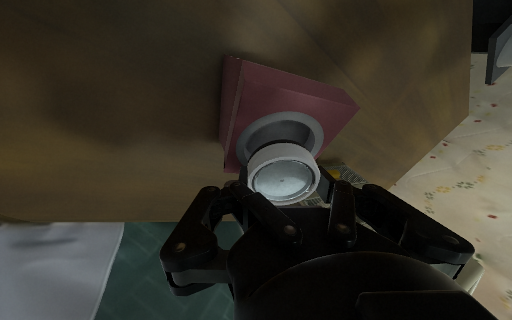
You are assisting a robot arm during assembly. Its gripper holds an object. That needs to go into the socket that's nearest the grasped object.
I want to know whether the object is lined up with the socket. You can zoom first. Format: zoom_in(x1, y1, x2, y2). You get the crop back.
zoom_in(200, 90, 340, 230)
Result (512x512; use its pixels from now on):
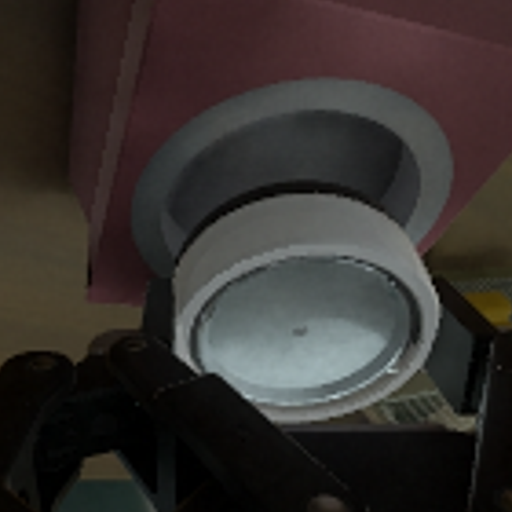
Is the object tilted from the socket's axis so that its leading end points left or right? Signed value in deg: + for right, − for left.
1
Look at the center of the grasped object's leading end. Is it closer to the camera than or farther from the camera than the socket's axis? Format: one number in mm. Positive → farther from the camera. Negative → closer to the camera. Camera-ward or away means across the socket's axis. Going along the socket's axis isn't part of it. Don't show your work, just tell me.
19.0
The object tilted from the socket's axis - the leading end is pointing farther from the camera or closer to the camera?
farther
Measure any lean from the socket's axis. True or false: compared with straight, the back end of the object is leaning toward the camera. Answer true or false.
true
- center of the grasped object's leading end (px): [289, 277]
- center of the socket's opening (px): [290, 216]
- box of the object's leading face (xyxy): [173, 178, 408, 354]
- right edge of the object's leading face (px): [408, 250]
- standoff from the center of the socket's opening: 6.9 mm
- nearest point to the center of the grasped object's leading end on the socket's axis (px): [294, 235]
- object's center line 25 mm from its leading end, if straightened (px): [307, 350]
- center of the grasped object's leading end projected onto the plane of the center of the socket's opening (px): [285, 260]
